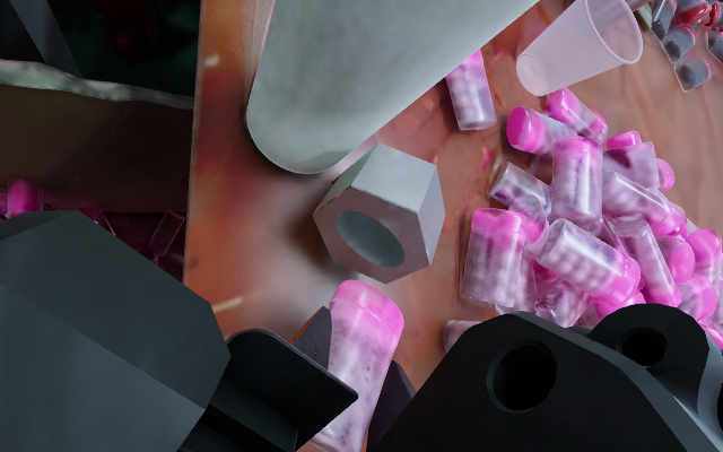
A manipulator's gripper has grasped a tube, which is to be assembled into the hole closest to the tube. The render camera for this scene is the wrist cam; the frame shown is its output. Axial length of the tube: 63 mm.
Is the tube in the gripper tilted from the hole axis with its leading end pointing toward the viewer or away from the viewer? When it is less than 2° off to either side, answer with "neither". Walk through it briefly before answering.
If it were straight, the tube would be seen about 55° from end-on
It's seen about 58° from end-on
Its rear end leans 58 - 55 = 3° away from the viewer, so its leading end points toward the viewer
=> toward
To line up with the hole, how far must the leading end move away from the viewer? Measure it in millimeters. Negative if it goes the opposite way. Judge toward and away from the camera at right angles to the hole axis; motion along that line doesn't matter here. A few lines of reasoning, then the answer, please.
Leading end at (374, 299), hole at (370, 240)
Gap along the axis ≈ 19.3 mm
Pushed straight in, it lands at (385, 270)
Its miss has a component of 21.1 px away from the viewer
Scale that way ≈ 1.33 px/mm
Offset = 21.1 / 1.33 = 15.9 mm
=> -15.9
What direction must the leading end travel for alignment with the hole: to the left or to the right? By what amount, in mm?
left, 13.4 mm
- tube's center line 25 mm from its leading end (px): (354, 345)
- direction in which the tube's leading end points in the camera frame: [0.35, -0.65, 0.67]
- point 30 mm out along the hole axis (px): (347, 286)
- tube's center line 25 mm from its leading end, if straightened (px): (355, 344)
